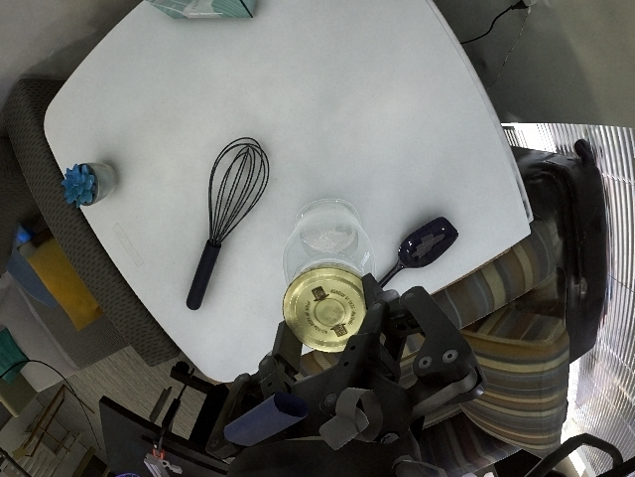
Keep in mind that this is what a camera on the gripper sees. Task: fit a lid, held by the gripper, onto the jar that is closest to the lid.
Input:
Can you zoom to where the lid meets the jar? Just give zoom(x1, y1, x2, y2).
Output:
zoom(260, 230, 390, 360)
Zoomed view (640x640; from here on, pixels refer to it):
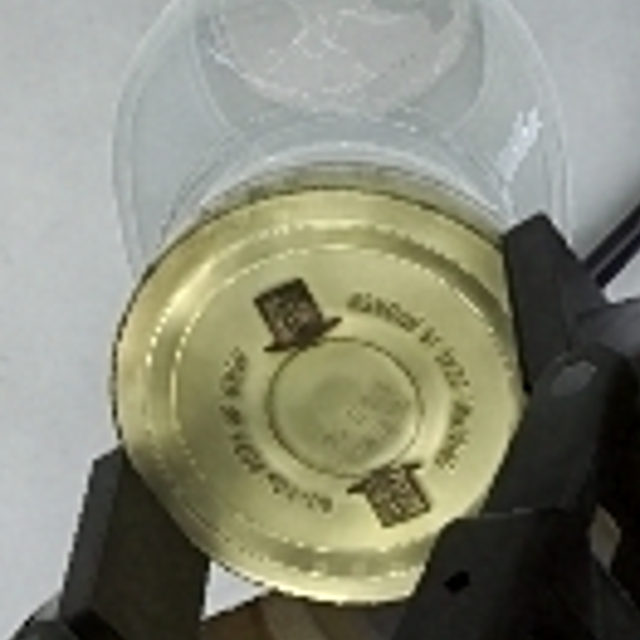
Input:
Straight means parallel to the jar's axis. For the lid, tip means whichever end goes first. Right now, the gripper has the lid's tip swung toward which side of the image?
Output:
Right
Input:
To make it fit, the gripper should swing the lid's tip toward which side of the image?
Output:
Left
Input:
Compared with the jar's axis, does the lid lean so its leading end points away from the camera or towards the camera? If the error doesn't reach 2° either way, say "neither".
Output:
Away
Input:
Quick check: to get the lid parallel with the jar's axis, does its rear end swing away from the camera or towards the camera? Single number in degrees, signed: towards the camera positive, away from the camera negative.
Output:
-5.9
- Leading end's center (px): [349, 377]
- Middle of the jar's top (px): [344, 313]
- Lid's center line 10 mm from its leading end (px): [341, 408]
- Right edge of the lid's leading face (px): [579, 382]
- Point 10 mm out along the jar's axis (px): [345, 346]
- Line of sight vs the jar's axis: 29.3°
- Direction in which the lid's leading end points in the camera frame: [0.15, -0.22, 0.96]
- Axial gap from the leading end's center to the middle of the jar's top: 0.0185 m
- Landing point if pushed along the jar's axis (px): [348, 314]
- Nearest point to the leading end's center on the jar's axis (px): [345, 376]
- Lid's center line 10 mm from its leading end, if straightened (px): [350, 415]
